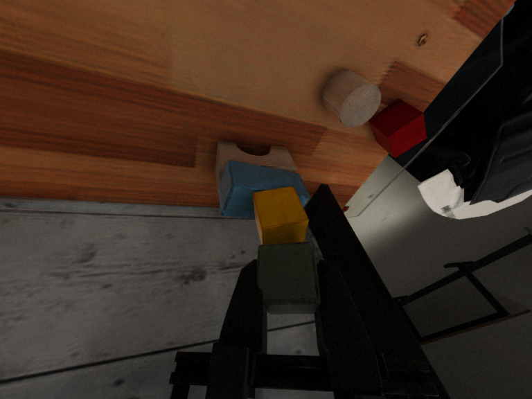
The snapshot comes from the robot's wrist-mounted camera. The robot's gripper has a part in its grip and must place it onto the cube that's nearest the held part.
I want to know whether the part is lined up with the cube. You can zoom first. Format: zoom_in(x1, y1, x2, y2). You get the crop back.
zoom_in(230, 210, 370, 350)
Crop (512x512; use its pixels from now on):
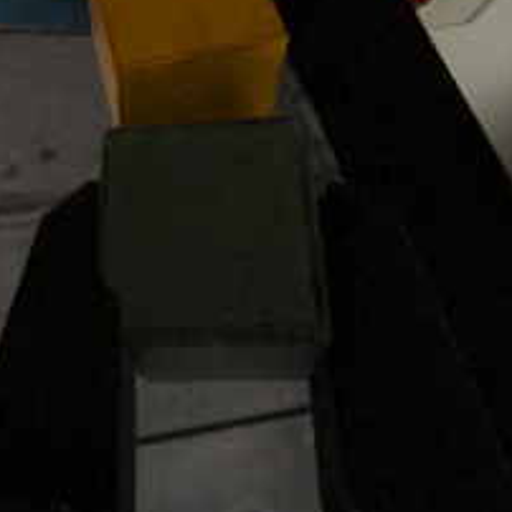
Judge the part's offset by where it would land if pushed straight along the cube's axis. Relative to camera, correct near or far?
Far
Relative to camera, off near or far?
Near
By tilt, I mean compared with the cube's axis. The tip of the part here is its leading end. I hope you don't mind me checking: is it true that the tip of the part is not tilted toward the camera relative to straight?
No
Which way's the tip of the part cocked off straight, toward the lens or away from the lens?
Toward
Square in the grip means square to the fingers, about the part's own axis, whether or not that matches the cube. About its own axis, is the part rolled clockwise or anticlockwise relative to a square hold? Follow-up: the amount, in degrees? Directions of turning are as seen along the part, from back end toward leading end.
anticlockwise, 8°
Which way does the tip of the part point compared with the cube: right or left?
Right
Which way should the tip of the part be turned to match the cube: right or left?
Left
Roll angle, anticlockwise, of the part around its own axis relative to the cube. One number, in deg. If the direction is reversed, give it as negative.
+12
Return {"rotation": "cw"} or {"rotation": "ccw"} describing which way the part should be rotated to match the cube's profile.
{"rotation": "cw"}
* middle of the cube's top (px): [201, 103]
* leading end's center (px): [214, 159]
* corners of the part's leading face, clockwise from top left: [100, 124], [305, 109], [312, 189], [143, 197]
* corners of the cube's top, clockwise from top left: [115, 71], [292, 35], [271, 128], [121, 161]
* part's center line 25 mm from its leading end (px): [221, 335]
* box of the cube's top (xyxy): [115, 35, 292, 161]
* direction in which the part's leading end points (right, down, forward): [0.03, -0.80, 0.60]
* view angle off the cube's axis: 60°
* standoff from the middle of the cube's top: 11.1 mm
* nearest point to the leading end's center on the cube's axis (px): [221, 162]
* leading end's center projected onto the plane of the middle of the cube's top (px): [194, 99]
